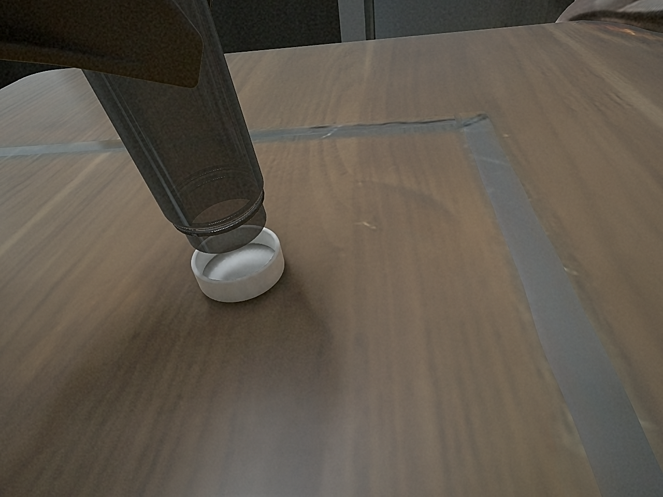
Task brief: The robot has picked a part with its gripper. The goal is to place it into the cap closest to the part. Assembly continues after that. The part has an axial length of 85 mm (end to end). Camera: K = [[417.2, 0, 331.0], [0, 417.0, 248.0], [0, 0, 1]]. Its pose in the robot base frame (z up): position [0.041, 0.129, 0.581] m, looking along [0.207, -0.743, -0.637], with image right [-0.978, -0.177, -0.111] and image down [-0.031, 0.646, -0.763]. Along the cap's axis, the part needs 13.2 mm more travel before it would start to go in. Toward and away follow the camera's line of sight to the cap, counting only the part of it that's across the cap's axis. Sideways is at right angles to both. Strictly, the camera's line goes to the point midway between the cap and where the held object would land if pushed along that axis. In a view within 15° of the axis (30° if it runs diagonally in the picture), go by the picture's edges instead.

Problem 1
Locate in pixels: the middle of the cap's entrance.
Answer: (235, 251)
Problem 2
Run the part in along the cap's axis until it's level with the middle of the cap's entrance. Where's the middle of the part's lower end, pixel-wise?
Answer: (236, 251)
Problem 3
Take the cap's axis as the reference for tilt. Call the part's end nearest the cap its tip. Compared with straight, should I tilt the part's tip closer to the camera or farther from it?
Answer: Closer to the camera.
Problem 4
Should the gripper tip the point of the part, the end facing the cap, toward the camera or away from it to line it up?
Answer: Toward the camera
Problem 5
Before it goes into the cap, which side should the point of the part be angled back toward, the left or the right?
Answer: It should be angled back toward the left.
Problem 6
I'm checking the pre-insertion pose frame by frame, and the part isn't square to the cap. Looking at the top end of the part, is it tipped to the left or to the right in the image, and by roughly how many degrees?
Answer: To the left, about 4°
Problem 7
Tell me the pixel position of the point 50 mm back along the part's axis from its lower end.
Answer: (172, 99)
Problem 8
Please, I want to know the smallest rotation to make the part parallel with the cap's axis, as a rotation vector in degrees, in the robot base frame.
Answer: [6, -1, 0]
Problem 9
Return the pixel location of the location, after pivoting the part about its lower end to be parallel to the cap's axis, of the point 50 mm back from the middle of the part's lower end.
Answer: (182, 91)
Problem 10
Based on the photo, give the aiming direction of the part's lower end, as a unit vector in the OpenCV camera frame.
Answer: [0.14, 0.69, 0.71]
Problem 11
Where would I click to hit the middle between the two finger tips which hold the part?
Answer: (205, 34)
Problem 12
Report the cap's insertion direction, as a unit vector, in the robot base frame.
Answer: [0.00, 0.00, -1.00]
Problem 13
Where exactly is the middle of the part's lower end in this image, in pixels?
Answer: (227, 224)
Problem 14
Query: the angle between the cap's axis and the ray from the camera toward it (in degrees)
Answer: 53 deg
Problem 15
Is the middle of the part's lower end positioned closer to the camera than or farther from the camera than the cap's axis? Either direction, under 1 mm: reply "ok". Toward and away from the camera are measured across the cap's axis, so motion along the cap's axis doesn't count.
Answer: ok
